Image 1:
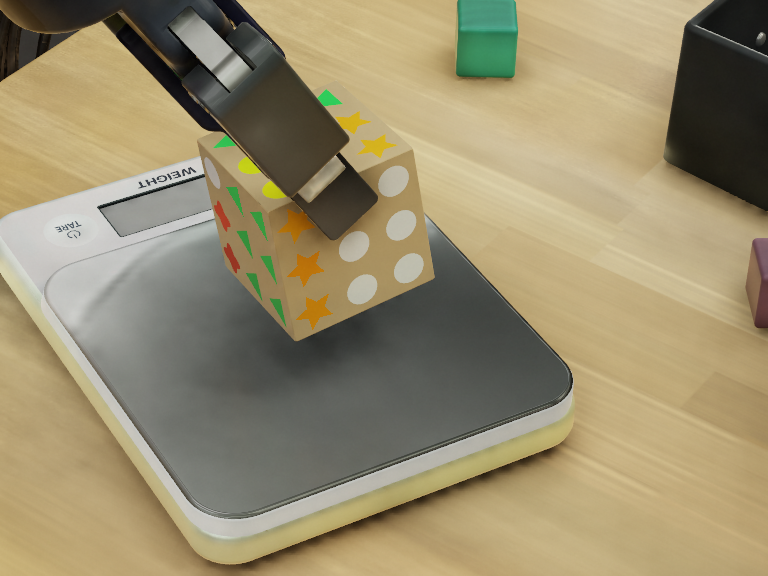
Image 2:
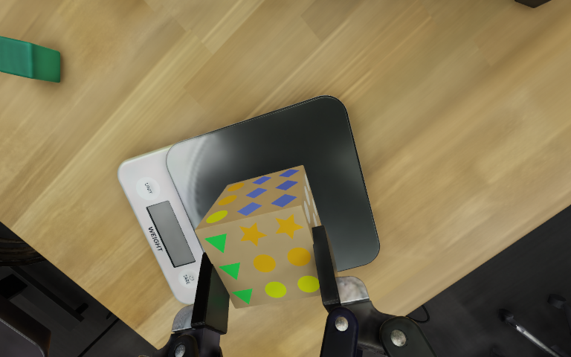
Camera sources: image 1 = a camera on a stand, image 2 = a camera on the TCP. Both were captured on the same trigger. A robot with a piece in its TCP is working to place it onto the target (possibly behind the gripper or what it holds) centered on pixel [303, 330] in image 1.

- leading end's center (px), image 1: x=329, y=272
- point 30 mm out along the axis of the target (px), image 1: x=304, y=265
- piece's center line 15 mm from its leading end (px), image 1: x=322, y=238
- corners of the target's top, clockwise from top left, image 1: x=26, y=274, x=381, y=163, x=594, y=389, x=210, y=531
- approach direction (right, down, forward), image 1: [-0.03, 0.78, 0.63]
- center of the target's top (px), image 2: x=276, y=207
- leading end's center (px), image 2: x=276, y=209
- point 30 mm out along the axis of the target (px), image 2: x=274, y=221
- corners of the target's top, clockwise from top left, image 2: x=157, y=148, x=342, y=88, x=384, y=260, x=223, y=303
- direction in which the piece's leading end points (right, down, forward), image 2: [0.08, -0.39, 0.92]
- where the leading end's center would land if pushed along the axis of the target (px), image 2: x=278, y=197
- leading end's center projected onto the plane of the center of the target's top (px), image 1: x=328, y=331

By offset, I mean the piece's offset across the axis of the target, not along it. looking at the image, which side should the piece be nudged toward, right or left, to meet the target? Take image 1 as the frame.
left

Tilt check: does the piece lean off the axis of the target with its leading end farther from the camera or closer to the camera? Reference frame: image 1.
closer

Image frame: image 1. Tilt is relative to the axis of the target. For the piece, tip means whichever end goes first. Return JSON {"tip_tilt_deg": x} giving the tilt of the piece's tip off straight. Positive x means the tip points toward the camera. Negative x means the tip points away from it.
{"tip_tilt_deg": 2}

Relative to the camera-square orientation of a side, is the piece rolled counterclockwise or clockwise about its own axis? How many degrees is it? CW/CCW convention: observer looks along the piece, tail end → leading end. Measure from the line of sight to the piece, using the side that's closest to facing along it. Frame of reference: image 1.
counterclockwise, 21°

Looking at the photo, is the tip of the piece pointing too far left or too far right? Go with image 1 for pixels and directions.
It's pointing too far right.

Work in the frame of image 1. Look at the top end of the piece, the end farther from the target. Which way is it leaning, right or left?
Left

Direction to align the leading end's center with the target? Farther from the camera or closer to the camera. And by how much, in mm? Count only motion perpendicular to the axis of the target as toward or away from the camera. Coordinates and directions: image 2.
farther, 8.7 mm

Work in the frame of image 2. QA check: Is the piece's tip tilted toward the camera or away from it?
The tip is tilted 10° toward the camera.

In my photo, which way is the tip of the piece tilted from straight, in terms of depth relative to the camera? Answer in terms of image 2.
Toward the camera
